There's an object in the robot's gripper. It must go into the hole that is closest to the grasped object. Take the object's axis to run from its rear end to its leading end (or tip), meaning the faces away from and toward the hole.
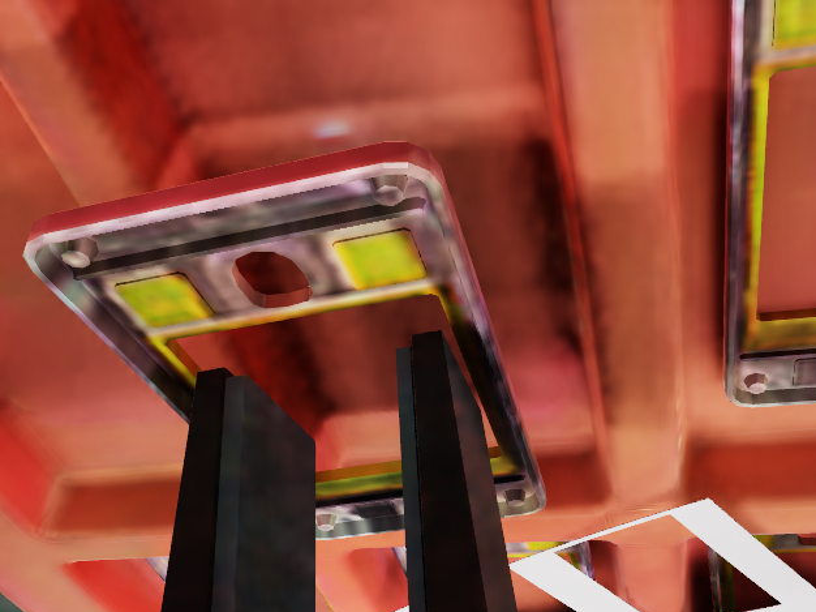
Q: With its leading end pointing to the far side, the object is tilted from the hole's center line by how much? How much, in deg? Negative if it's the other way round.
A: -8
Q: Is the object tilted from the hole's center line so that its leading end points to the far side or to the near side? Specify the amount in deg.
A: 8 deg to the near side
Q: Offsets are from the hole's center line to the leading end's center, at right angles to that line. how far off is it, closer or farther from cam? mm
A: farther, 3.2 mm
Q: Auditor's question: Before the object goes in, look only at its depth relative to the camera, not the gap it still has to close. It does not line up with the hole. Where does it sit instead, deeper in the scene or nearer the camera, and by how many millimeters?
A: Deeper in the scene, 3.2 mm
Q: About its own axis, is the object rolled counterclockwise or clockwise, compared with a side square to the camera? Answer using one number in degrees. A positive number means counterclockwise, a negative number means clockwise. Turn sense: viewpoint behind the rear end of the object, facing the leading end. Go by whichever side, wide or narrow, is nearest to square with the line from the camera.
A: 19
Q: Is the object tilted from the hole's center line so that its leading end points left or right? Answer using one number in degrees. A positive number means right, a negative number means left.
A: -9
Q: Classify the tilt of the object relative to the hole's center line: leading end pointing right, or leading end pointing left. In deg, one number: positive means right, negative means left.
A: -9
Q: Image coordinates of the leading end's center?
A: (348,386)
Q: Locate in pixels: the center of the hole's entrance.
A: (389,304)
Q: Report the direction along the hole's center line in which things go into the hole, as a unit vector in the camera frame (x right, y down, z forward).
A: [0.11, -0.70, 0.70]
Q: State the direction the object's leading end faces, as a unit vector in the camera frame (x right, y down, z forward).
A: [-0.03, -0.81, 0.59]
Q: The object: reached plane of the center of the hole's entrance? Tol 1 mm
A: No
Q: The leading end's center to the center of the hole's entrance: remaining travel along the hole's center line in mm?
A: 16.0 mm
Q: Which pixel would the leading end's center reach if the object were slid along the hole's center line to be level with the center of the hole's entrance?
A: (364,313)
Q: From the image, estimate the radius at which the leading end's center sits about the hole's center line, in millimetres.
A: 5.0
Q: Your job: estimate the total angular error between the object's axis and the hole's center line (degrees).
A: 12
